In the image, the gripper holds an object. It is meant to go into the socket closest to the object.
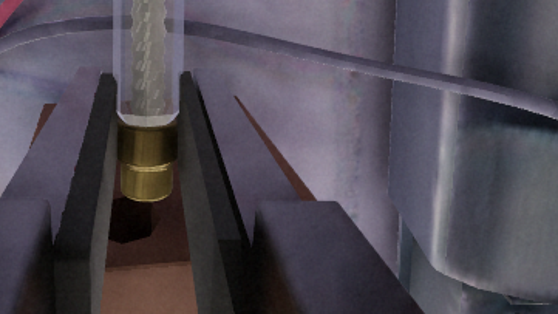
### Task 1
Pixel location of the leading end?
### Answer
(146, 193)
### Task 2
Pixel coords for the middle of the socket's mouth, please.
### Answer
(125, 217)
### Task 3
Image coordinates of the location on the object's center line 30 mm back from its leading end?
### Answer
(148, 24)
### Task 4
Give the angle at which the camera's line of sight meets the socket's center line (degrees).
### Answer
52 degrees
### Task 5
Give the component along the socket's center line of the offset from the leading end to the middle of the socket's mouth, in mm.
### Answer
8.6 mm
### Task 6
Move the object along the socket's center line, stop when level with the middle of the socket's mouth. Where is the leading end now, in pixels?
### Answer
(146, 234)
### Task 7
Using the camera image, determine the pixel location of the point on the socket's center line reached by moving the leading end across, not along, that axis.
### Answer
(124, 178)
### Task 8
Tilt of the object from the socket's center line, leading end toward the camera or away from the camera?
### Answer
toward
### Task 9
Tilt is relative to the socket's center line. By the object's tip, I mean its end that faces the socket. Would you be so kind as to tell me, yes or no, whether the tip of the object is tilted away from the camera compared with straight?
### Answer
No
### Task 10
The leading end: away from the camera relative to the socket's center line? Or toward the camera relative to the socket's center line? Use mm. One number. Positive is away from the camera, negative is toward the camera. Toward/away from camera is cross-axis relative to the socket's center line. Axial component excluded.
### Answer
-4.8
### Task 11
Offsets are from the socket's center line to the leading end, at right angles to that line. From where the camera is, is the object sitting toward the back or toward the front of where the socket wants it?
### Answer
front
